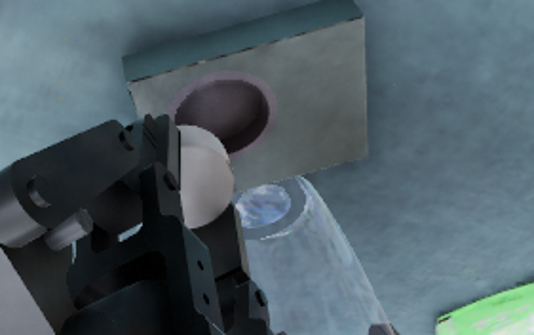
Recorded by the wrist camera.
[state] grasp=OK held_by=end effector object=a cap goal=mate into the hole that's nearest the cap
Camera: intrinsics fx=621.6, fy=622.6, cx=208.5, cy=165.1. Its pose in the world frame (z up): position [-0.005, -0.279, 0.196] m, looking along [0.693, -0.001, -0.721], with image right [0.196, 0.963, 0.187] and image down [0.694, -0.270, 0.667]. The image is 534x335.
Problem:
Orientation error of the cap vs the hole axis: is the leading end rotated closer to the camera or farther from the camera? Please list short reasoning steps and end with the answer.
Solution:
If it were straight, the cap would be seen about 43° from end-on
It's seen about 28° from end-on
Its back end leans 43 - 28 = 15° closer to the camera, so its leading end points farther from the camera
Answer: farther
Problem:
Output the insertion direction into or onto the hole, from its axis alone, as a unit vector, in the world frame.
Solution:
[0.00, 0.00, -1.00]
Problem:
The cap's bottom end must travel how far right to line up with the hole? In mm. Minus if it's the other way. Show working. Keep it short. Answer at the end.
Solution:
Leading end at (181, 166), hole at (222, 119)
Gap along the axis ≈ 24.0 mm
Pushed straight in, it lands at (171, 122)
Its miss has a component of 49.6 px left
Scale that way ≈ 2.69 px/mm
Offset = 49.6 / 2.69 = 18.4 mm
Answer: +18.4
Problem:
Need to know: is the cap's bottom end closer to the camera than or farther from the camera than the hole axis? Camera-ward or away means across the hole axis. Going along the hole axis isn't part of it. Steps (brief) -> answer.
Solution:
Leading end at (181, 166), hole at (222, 119)
Gap along the axis ≈ 24.0 mm
Pushed straight in, it lands at (171, 122)
Its miss has a component of 10.6 px closer to the camera
Scale that way ≈ 2.08 px/mm
Offset = 10.6 / 2.08 = 5.1 mm
Answer: closer
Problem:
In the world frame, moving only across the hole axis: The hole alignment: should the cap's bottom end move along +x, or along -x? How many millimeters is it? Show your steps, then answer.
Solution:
Move right ≈ 18.5 mm, along [0.00, 1.00, 0.00]
Move farther from the camera ≈ 5.1 mm, along [1.00, 0.00, 0.00]
x: 18.5 × 0.0 + 5.1 × 1.0 = 5.1 mm
Answer: 5.1 mm +x
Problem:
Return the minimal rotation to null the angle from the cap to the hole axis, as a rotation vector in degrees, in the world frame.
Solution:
[1, 15, 0]
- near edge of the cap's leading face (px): (168, 125)
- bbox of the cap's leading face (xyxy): [135, 123, 227, 205]
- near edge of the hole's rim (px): (212, 81)
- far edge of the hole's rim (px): (230, 153)
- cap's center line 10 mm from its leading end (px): (184, 180)
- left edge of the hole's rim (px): (175, 132)
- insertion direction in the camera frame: [-0.19, -0.67, 0.72]
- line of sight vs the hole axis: 40°
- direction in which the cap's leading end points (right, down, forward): [-0.14, -0.46, 0.87]
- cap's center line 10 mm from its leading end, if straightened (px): (186, 186)
